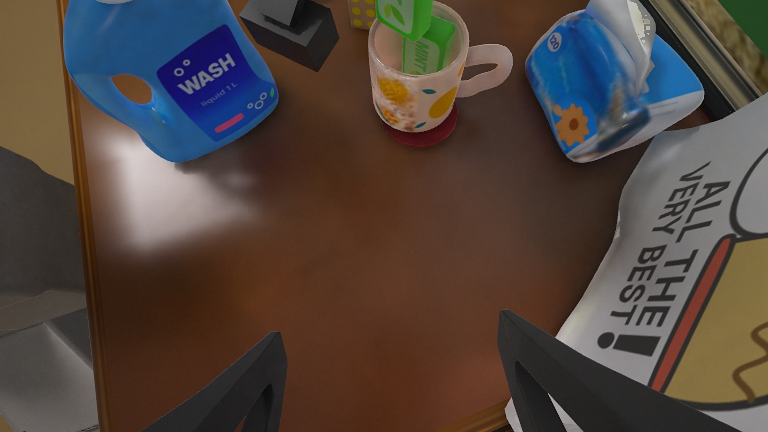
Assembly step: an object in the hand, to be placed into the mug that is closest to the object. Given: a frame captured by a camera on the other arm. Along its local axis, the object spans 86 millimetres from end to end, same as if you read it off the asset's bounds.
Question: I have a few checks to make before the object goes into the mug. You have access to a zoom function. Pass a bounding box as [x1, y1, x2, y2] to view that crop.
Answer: [290, 0, 500, 210]
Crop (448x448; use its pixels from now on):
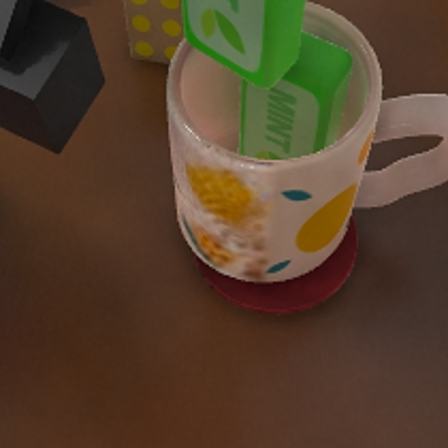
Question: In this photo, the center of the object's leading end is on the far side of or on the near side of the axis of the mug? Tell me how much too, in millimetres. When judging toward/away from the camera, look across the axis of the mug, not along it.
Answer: 7 mm to the far side
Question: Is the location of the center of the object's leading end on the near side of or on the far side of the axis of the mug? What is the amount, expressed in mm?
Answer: 7 mm to the far side
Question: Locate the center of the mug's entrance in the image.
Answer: (274, 77)
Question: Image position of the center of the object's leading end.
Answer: (240, 53)
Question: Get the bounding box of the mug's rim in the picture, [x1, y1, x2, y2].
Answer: [178, 2, 372, 159]
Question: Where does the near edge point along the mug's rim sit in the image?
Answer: (270, 159)
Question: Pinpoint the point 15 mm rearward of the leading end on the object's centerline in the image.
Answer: (241, 24)
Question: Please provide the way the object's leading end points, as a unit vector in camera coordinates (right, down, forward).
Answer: [0.03, 0.28, 0.96]
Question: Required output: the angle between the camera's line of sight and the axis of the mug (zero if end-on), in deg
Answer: 43.8
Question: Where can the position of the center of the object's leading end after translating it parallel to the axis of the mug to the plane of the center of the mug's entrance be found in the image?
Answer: (240, 63)
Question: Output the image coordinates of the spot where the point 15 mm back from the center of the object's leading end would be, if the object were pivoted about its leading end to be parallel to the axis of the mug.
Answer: (241, 24)
